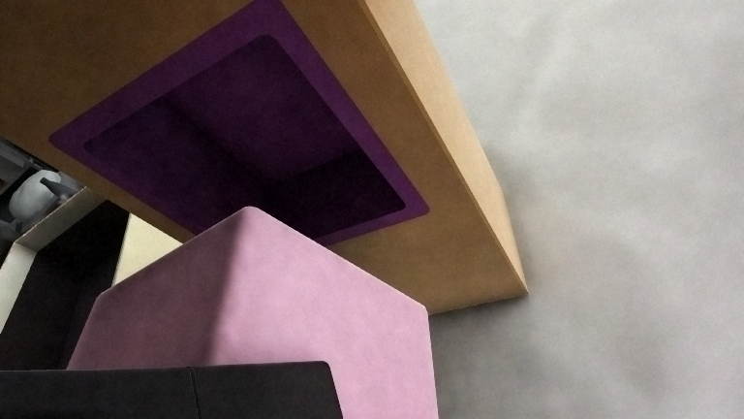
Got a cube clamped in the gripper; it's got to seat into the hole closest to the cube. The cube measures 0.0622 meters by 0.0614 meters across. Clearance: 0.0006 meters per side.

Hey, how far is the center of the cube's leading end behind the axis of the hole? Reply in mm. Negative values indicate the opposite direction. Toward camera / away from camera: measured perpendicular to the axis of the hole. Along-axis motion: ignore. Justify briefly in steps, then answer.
Leading end at (270, 299), hole at (257, 179)
Gap along the axis ≈ 28.2 mm
Pushed straight in, it lands at (285, 215)
Its miss has a component of 29.6 px away from the viewer
Scale that way ≈ 2.1 px/mm
Offset = 29.6 / 2.1 = 14.1 mm
Final answer: 14.1
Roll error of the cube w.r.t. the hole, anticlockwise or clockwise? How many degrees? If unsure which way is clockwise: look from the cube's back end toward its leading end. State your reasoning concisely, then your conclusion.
Across its leading end, its midline runs from (161, 253) to (346, 330)
Matched to the hole, that would run from (174, 247) to (334, 333)
So it's rolled about 9° anticlockwise
Final answer: Anticlockwise, 9°
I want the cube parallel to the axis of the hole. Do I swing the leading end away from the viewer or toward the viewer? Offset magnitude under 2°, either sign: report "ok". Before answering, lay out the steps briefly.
If it were straight, the cube would be seen about 65° from end-on
It's seen about 66° from end-on
Its back end leans 66 - 65 = 1° away from the viewer, so its leading end points toward the viewer
Final answer: ok
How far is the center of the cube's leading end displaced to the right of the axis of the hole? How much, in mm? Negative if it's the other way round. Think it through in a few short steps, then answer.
Leading end at (270, 299), hole at (257, 179)
Gap along the axis ≈ 28.2 mm
Pushed straight in, it lands at (285, 215)
Its miss has a component of 34.1 px to the right
Scale that way ≈ 3.49 px/mm
Offset = 34.1 / 3.49 = 9.8 mm
Final answer: 9.8
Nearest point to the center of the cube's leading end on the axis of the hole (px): (236, 268)
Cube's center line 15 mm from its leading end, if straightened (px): (260, 356)
